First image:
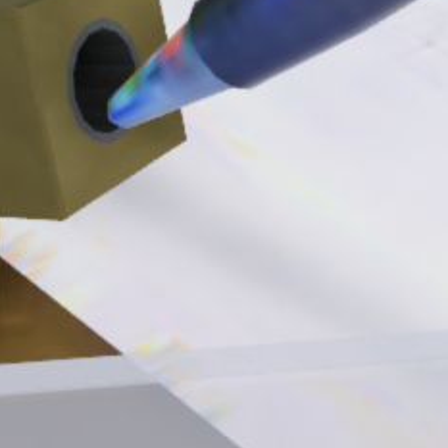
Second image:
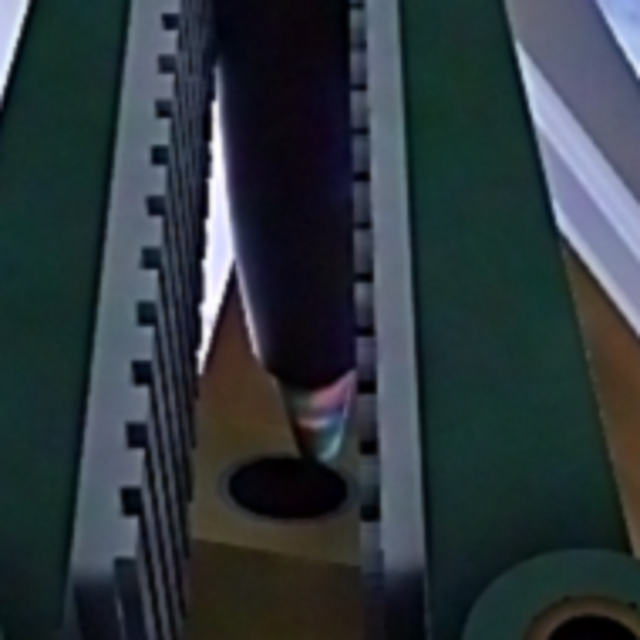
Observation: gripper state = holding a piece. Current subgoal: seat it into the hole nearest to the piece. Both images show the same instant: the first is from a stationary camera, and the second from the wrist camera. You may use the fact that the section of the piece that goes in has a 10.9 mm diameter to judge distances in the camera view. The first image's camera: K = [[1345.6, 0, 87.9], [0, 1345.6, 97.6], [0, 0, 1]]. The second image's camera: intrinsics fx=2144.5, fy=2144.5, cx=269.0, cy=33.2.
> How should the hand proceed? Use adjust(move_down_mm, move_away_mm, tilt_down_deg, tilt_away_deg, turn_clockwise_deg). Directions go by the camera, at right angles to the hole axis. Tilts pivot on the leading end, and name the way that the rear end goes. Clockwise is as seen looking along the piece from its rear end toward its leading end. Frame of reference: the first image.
adjust(-4.1, 0.9, 25, 10, 0)
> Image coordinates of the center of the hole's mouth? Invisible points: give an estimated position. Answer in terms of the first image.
[105, 80]
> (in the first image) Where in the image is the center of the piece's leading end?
[111, 118]
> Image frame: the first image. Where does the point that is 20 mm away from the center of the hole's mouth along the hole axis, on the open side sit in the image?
[265, 78]
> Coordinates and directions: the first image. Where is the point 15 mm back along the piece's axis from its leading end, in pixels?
[204, 57]
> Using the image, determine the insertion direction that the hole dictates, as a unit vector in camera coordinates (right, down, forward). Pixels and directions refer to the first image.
[-0.79, 0.01, 0.61]
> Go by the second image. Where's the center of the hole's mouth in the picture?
[287, 487]
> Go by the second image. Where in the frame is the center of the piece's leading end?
[319, 459]
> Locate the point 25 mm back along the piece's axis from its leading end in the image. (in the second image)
[306, 293]
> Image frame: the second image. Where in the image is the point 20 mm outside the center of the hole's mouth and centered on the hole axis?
[297, 295]
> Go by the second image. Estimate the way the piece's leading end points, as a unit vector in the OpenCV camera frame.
[0.06, 0.72, 0.69]
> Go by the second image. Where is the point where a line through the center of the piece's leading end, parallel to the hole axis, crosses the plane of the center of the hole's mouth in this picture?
[318, 473]
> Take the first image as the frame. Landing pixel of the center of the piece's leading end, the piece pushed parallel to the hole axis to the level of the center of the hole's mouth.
[101, 118]
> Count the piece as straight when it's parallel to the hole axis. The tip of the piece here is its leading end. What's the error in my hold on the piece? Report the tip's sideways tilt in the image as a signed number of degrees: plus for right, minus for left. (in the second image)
5°
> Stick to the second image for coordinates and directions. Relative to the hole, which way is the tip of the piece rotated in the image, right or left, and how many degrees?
Right, 5 degrees
